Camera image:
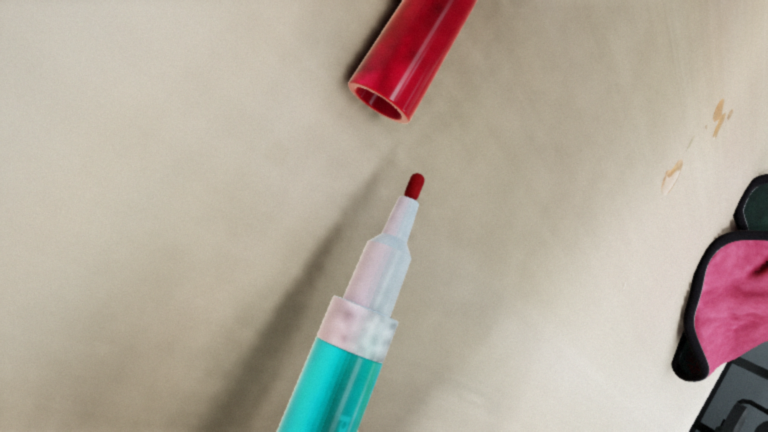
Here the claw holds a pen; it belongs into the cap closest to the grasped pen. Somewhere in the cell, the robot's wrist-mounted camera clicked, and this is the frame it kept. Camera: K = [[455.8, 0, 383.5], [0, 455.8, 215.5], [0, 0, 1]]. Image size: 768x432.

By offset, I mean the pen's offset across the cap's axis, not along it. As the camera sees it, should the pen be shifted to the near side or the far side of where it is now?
the near side
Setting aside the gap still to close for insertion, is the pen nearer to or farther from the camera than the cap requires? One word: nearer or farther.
farther
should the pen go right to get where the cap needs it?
no
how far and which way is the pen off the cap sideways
17 mm right
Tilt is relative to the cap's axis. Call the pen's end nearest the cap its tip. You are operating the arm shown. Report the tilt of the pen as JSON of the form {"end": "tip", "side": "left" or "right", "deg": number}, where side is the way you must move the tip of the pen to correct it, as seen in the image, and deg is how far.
{"end": "tip", "side": "right", "deg": 8}
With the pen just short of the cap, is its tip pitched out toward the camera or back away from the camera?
Back away from the camera
